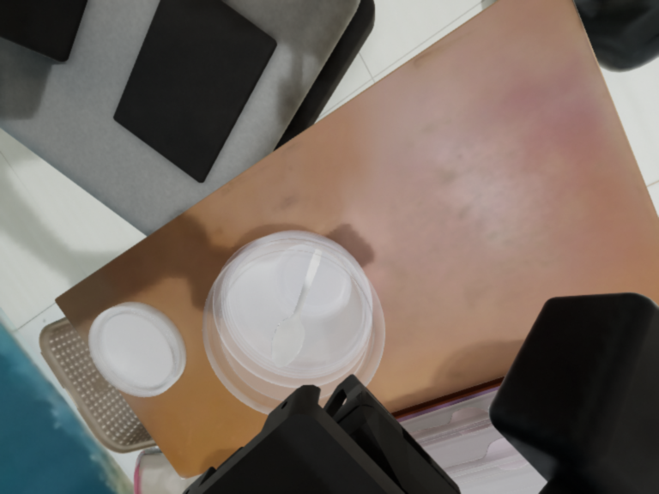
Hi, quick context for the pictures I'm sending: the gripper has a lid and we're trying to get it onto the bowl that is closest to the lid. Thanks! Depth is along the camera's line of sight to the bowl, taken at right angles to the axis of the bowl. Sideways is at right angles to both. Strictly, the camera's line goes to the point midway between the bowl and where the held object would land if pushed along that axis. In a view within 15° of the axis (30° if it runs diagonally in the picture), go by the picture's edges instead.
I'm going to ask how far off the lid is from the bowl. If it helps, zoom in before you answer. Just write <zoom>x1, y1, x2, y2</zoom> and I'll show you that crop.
<zoom>150, 144, 500, 494</zoom>
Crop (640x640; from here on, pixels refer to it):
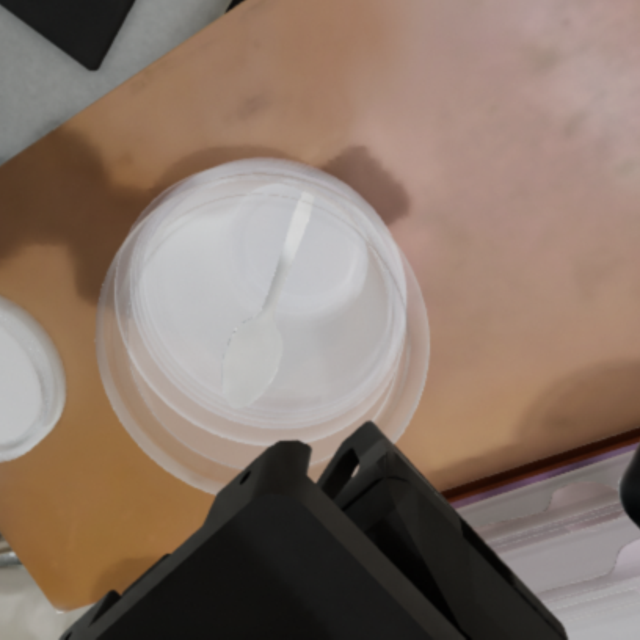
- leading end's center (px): (262, 336)
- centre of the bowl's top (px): (252, 315)
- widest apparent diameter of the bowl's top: 301 px
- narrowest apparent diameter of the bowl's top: 267 px
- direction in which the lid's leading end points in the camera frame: [0.06, -0.08, 0.99]
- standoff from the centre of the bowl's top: 9.8 mm
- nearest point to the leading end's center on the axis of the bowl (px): (244, 328)
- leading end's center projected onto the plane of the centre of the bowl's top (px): (269, 323)

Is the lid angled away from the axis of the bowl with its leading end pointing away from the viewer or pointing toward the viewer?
away
